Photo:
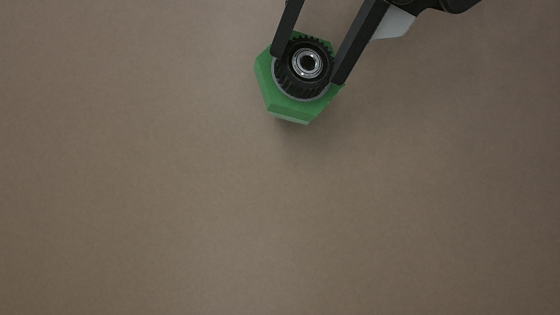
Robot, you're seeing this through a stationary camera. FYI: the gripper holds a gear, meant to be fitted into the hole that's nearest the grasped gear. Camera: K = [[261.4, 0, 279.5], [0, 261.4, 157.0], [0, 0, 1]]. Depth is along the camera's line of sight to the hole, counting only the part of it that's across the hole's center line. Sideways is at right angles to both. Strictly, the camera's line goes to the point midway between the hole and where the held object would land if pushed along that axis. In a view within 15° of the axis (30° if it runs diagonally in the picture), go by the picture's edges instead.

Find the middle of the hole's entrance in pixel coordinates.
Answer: (302, 71)
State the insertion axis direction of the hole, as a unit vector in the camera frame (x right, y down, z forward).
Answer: [-0.21, 0.13, 0.97]
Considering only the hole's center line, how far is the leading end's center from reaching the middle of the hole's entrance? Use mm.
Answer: 2.2 mm
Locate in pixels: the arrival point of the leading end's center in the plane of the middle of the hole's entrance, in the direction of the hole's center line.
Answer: (299, 75)
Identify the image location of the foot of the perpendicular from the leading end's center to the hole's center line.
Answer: (303, 69)
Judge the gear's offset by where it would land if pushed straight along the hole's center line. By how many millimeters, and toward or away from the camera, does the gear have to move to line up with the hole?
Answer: 2.8 mm away from the camera.
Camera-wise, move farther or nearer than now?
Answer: Farther
